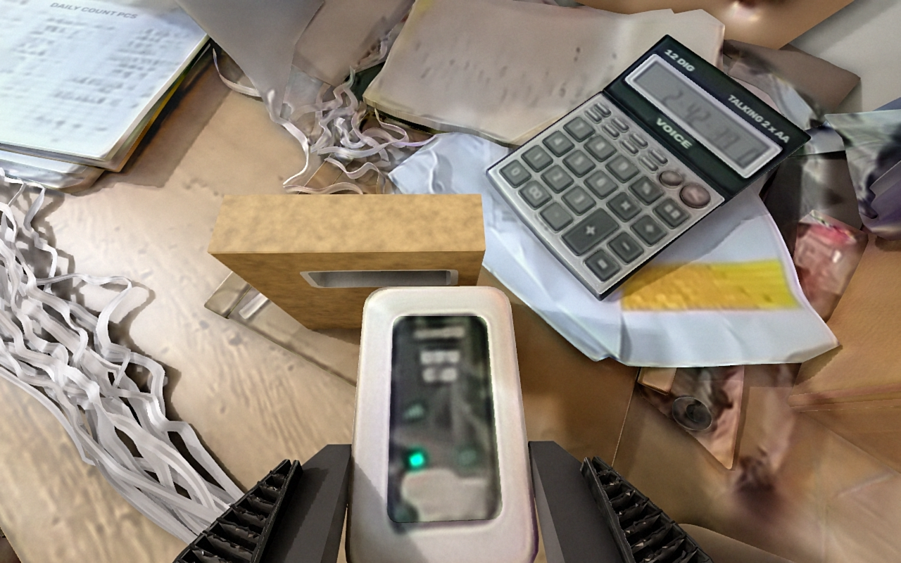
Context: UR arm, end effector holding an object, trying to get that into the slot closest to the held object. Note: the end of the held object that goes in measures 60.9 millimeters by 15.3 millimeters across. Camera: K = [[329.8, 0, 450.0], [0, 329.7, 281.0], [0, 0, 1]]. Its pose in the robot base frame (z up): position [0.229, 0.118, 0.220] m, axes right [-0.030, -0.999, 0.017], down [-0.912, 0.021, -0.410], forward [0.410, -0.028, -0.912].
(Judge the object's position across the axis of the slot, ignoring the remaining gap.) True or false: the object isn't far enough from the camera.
True
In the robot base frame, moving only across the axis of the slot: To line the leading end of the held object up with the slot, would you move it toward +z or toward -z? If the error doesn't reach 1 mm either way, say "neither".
-z
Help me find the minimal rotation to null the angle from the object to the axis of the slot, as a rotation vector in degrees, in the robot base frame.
[0, 2, 0]
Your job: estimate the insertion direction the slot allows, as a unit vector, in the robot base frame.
[1.00, 0.00, 0.00]
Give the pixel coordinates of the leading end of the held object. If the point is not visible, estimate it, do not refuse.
[437, 290]
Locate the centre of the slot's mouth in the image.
[382, 278]
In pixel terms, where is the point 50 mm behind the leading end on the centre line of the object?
[439, 413]
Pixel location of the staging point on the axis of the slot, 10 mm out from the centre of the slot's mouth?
[381, 299]
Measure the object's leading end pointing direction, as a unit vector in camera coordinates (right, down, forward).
[-0.03, -0.92, 0.38]
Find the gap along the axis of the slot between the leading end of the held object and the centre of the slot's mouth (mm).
7.5 mm
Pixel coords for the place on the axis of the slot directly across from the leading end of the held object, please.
[381, 294]
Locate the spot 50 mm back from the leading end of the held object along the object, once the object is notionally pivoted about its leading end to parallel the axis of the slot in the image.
[439, 413]
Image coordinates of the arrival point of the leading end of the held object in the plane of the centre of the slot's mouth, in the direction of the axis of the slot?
[437, 274]
